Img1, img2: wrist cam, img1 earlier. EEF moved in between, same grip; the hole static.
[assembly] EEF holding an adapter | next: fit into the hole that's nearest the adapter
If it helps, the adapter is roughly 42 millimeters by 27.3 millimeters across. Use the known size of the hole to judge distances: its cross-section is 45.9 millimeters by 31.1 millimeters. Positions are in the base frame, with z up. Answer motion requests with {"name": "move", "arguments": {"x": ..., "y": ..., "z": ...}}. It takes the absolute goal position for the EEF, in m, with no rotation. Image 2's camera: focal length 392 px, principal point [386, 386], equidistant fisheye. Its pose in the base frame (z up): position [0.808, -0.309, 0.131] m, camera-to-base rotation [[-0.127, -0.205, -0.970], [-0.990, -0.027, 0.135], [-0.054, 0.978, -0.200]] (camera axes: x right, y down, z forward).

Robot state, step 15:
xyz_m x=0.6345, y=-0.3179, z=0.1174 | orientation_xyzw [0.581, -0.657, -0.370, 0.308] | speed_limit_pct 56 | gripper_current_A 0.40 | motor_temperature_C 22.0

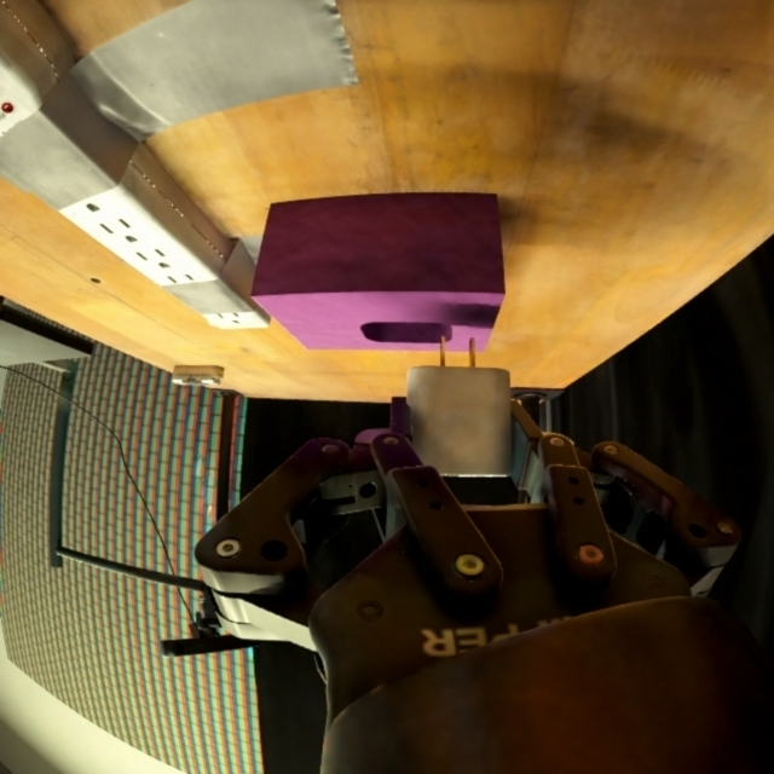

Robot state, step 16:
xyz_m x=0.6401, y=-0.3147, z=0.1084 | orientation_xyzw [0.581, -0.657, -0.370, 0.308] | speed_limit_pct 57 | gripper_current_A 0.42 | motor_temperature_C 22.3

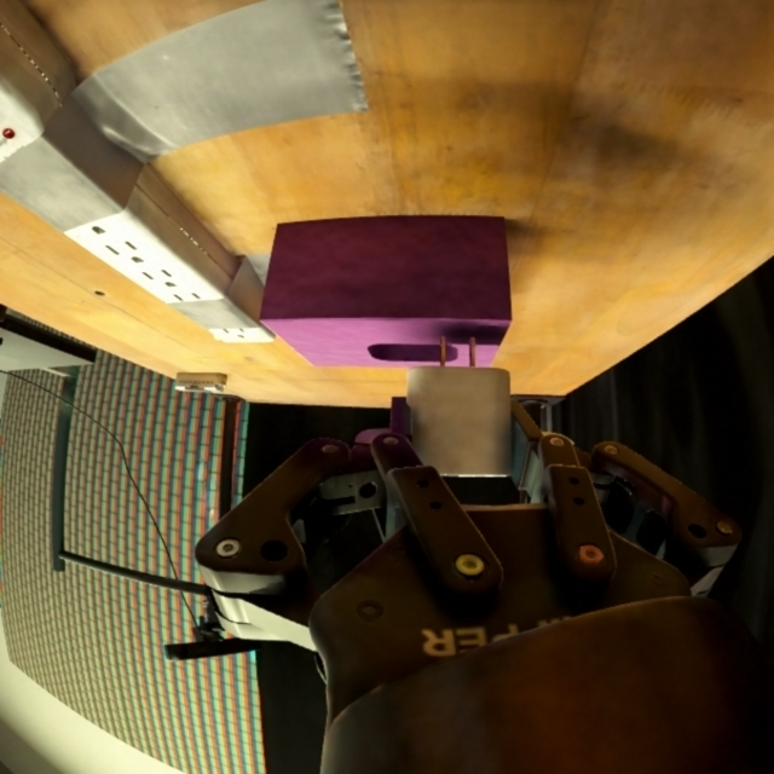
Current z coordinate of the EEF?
0.1084
